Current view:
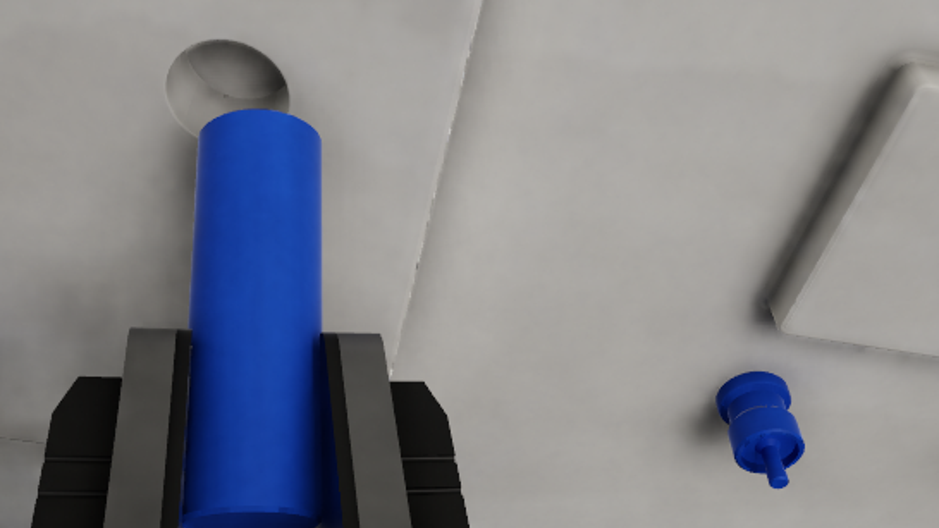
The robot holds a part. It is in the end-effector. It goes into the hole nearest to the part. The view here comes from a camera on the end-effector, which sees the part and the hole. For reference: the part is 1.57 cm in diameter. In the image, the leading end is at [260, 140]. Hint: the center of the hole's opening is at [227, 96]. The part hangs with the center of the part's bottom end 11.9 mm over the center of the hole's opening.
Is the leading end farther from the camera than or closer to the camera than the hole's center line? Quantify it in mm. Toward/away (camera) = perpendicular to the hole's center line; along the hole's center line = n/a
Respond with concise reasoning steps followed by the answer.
Leading end at [260, 140], hole at [227, 96]
Gap along the axis ≈ 11.9 mm
Pushed straight in, it lands at [272, 93]
Its miss has a component of 15.8 px closer to the camera
Scale that way ≈ 6.22 px/mm
Offset = 15.8 / 6.22 = 2.5 mm
Answer: 2.5 mm closer
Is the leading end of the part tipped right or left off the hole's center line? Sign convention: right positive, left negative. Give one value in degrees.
-11
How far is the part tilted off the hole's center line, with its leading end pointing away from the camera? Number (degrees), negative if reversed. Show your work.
If it were straight, the part would be seen about 34° from end-on
It's seen about 58° from end-on
Its back end leans 58 - 34 = 24° farther from the camera, so its leading end points closer to the camera
Answer: -24
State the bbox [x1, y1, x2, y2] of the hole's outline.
[166, 41, 288, 148]
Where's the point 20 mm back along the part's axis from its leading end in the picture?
[257, 282]
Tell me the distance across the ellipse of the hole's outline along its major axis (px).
125
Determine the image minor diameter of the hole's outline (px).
103
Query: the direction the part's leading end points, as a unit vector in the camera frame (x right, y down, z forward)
[-0.04, -0.91, 0.41]
